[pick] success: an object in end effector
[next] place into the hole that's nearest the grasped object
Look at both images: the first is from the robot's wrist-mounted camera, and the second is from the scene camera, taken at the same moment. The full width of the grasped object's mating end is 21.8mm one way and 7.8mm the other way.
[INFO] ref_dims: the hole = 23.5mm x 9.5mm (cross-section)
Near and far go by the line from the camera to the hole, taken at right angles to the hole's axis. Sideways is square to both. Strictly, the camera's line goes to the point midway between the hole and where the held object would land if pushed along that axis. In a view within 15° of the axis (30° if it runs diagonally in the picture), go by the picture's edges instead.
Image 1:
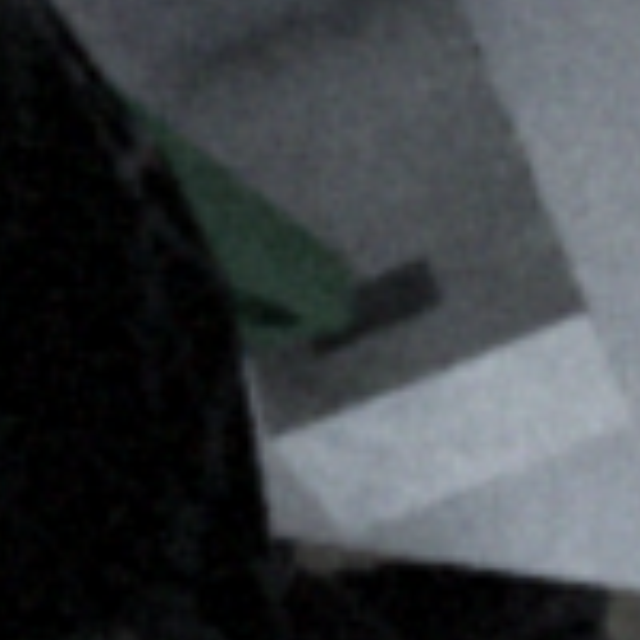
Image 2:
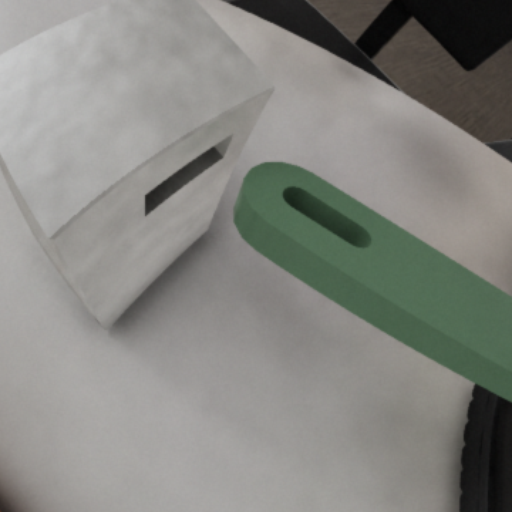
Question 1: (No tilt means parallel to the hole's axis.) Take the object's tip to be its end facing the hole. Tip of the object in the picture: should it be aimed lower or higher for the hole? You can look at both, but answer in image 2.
higher
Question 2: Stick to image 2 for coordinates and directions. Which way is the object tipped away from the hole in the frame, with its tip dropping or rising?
dropping
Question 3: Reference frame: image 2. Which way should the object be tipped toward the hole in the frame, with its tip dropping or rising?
rising
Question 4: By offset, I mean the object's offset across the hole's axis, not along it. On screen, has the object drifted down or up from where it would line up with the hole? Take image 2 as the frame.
Up
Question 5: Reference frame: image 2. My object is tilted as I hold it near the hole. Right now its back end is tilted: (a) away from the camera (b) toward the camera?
b
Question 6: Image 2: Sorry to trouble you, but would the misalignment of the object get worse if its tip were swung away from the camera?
Yes
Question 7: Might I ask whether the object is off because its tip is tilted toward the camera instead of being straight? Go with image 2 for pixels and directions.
No
